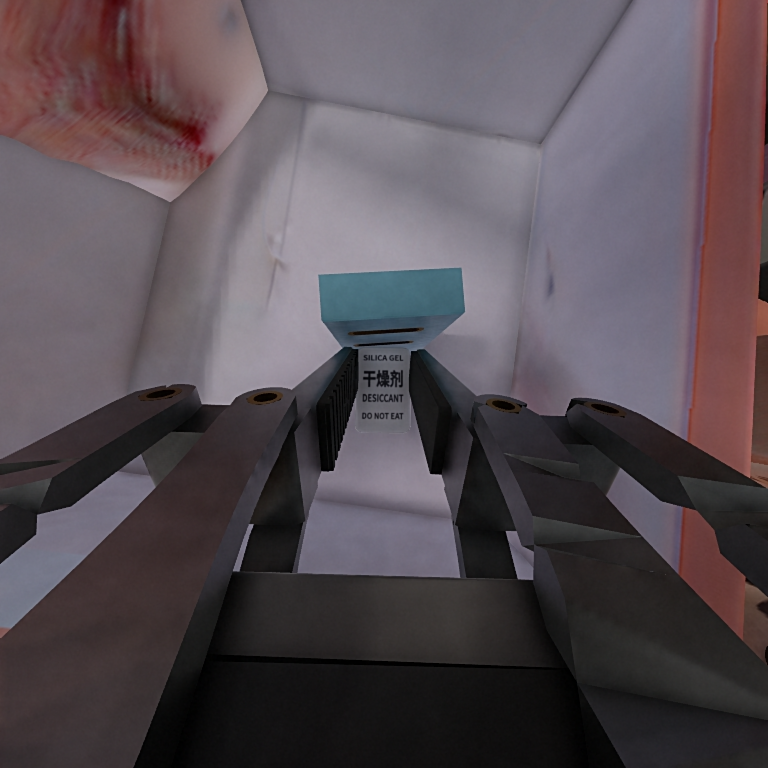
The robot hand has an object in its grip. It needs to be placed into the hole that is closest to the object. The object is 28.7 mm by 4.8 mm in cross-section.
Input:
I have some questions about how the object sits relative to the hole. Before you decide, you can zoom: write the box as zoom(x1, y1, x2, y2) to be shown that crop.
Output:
zoom(300, 310, 460, 470)
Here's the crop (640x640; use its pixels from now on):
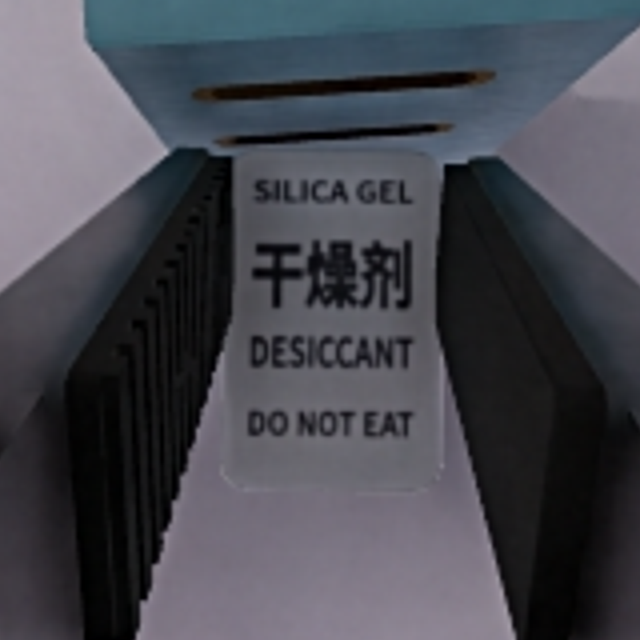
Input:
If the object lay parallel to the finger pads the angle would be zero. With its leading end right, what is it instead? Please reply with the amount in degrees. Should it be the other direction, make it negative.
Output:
-1
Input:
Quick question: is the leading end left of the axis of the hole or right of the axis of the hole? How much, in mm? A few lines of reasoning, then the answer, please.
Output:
Leading end at (334, 148), hole at (334, 135)
Gap along the axis ≈ 2.9 mm
Pushed straight in, it lands at (332, 126)
Its miss has a component of 1.0 px left
Scale that way ≈ 7.27 px/mm
Offset = 1.0 / 7.27 = 0.1 mm
Final answer: 0.1 mm left
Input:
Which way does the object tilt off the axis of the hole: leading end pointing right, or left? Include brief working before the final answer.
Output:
Leading end at (334, 148)
30 mm back along its center line: (331, 372)
If it were straight, that would be at (351, 371)
The difference has a component of 19.4 px left
At about 7.61 px/mm, that's 19.4 / 7.61 = 2.5 mm
Its rear end leans asin(2.5 / 30) = 5° that way, so its leading end points right
Final answer: right
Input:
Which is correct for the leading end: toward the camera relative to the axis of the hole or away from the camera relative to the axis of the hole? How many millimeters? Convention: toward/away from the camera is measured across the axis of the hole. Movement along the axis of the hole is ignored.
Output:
Can't tell exactly from this view: probably between 9.0 mm toward and 3.0 mm away. I'd look again from closer, or from another side.
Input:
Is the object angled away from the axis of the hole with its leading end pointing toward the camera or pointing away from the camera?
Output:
away
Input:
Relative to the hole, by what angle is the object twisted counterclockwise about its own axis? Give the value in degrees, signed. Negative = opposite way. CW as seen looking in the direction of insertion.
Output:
3
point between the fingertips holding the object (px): (336, 239)
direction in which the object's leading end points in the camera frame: [0.01, -0.99, 0.14]
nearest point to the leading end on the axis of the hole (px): (336, 156)
